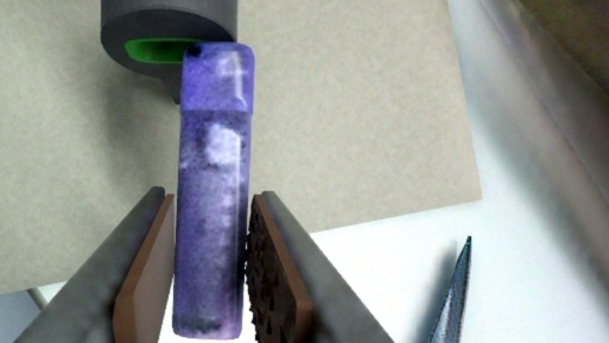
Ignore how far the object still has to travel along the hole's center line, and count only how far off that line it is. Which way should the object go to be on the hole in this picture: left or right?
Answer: left
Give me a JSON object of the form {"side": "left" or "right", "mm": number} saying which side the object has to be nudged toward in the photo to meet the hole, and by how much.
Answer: {"side": "left", "mm": 14.5}
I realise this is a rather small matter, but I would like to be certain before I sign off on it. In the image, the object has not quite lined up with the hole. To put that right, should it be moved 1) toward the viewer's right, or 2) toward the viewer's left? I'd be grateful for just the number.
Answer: 2
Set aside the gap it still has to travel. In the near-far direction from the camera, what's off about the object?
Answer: It's too near the camera.
